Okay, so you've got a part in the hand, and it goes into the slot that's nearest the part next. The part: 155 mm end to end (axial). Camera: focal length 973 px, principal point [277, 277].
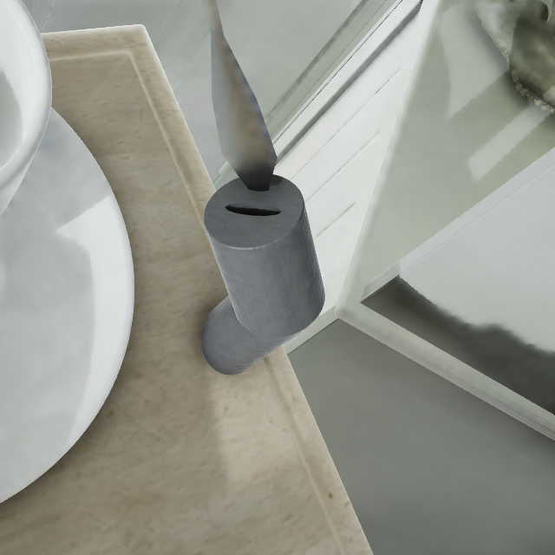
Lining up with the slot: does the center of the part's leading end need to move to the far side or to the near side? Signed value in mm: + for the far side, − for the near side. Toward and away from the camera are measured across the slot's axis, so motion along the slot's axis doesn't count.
-5.0
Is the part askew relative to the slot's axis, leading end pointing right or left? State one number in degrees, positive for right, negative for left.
-1
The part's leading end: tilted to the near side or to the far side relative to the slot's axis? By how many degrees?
0°
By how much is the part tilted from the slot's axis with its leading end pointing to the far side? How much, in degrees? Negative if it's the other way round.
0
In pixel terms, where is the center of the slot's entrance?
[253, 209]
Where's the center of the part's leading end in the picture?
[258, 189]
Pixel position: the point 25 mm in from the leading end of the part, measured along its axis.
[243, 133]
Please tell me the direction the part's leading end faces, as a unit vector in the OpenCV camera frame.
[0.17, 0.62, 0.76]
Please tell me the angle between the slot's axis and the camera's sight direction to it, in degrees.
45
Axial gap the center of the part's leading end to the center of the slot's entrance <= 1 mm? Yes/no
no
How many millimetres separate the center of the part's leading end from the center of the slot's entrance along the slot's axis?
3.3 mm
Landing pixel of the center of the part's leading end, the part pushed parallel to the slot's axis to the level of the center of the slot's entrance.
[259, 196]
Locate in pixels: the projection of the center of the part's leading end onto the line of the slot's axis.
[251, 202]
